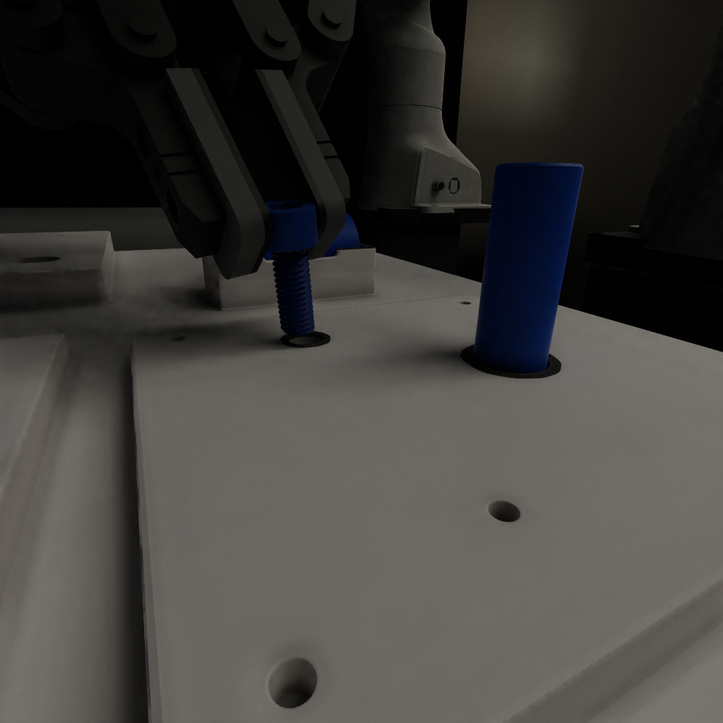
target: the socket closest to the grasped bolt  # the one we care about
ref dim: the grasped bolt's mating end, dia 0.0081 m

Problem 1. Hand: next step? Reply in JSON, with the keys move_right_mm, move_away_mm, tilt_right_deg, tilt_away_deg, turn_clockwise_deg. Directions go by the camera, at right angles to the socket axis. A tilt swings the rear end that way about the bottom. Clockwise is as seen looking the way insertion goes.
{"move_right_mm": 1.8, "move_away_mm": 2.8, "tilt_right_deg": 3, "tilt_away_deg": 9, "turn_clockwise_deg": 0}
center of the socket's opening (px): [305, 338]
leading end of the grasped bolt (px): [297, 327]
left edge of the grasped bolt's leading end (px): [280, 329]
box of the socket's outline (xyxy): [288, 333, 323, 344]
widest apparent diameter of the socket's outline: 35 px
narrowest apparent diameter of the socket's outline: 11 px
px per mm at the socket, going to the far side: 1.3
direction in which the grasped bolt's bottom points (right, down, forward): [0.02, 0.86, 0.52]
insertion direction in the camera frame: [-0.02, 0.93, 0.37]
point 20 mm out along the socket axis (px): [303, 257]
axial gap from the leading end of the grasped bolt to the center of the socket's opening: 4 mm
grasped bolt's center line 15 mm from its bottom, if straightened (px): [295, 265]
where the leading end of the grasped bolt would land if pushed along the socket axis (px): [298, 342]
